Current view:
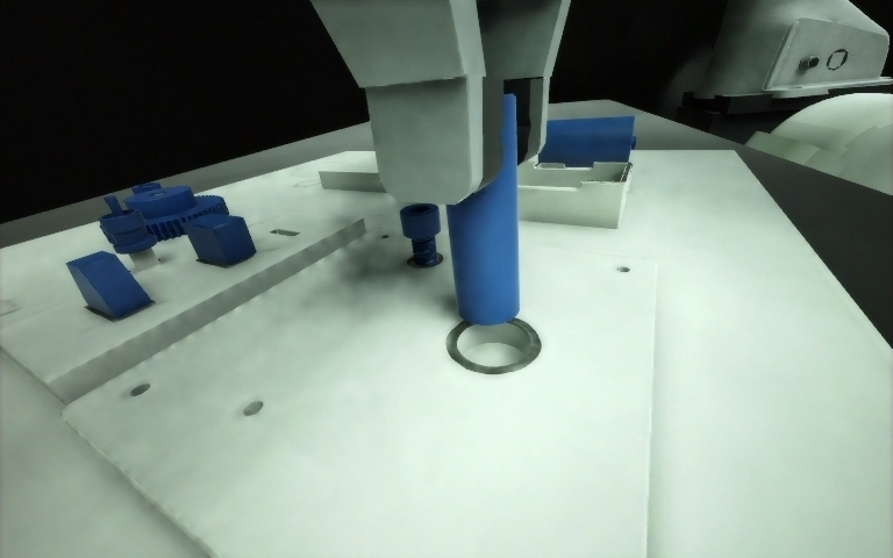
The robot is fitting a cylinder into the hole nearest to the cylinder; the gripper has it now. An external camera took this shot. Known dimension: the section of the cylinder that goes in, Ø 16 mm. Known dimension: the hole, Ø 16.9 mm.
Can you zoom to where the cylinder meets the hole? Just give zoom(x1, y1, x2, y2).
zoom(300, 110, 590, 400)
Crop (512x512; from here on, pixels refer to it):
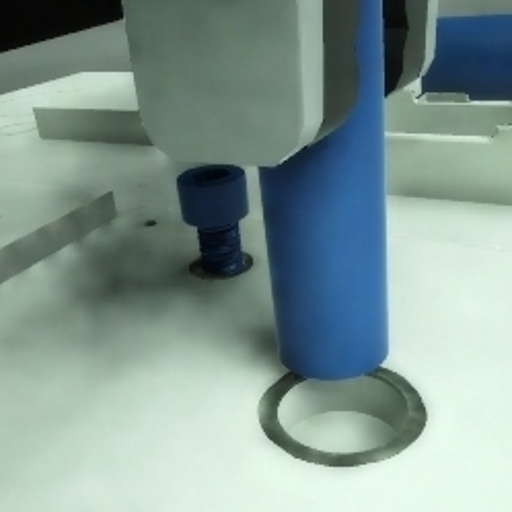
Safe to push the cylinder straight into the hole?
Not yet. Swing the cylinder's back end 2° toward the camera, pivoting on its leading end. Shift the cylinder 1 mm right and 11 mm toward the camera. Then push it straight in.
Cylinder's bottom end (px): (333, 351)
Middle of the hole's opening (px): (341, 407)
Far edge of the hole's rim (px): (340, 368)
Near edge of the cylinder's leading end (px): (333, 383)
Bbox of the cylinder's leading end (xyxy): [278, 324, 388, 383]
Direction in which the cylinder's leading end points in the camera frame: [0.11, 0.89, 0.45]
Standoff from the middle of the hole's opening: 1 mm
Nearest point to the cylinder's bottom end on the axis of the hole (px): (341, 399)
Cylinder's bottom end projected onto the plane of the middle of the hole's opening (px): (333, 358)
